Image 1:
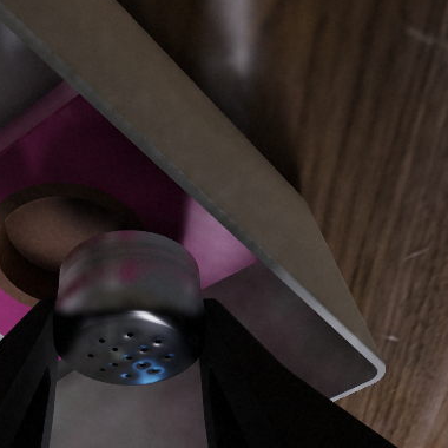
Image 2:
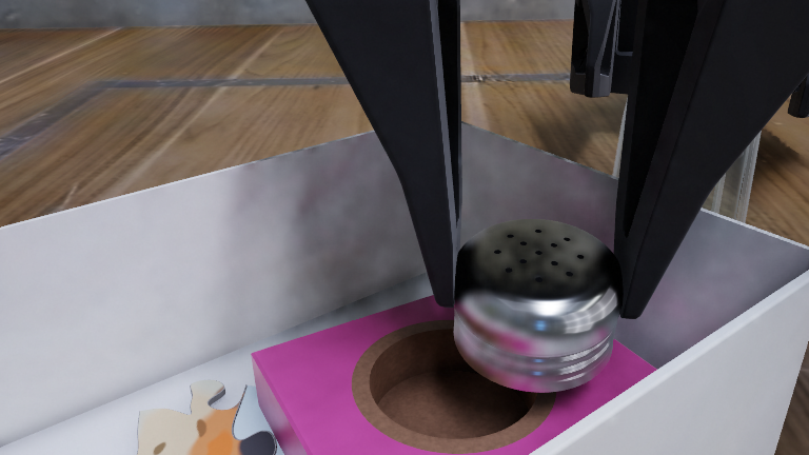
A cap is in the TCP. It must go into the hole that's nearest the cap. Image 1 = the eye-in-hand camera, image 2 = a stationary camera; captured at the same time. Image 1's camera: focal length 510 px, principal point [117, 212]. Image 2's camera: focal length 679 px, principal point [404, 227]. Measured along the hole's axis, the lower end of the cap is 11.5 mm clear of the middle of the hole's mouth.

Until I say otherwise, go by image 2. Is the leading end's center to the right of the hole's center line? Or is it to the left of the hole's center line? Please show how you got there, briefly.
Leading end at [531, 333], hole at [453, 377]
Gap along the axis ≈ 11.5 mm
Pushed straight in, it lands at [528, 376]
Its miss has a component of 75.5 px to the right
Scale that way ≈ 4.57 px/mm
Offset = 75.5 / 4.57 = 16.5 mm
Final answer: right
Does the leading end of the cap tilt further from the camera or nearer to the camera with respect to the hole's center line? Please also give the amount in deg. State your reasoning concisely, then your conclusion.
If it were straight, the cap would be seen about 55° from end-on
It's seen about 47° from end-on
Its back end leans 55 - 47 = 8° nearer to the camera, so its leading end points further from the camera
Final answer: further, 8 degrees
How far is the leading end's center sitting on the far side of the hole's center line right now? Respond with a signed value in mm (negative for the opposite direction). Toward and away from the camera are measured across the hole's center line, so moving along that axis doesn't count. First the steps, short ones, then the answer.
Image 2: leading end at [531, 333], hole at [453, 377]
Image 1: leading end at [129, 278], hole at [66, 255]
Let g be the gap along the axis, d the offset away from image 2's camera, and s the offset to the right in image 2
s ≈ 16.5 mm
In image 2 it looks 9.8 mm out along the axis: 0.77 g + 0.63 d - 0.04 s = 9.8
In image 1 it looks 3.3 mm out along the axis: 0.65 g - 0.74 d - 0.14 s = 3.3
Solving: g = 11.5 mm, d = 2.5 mm
Final answer: 2.5
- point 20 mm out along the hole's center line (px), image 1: [57, 311]
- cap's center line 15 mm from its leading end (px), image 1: [129, 332]
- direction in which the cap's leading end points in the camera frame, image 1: [0.02, -0.68, 0.73]
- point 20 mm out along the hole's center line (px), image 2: [453, 301]
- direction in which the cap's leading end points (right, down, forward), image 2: [0.04, 0.82, 0.56]
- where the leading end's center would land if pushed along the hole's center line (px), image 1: [129, 248]
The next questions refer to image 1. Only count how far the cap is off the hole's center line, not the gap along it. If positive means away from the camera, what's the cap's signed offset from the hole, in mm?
-4.0 mm
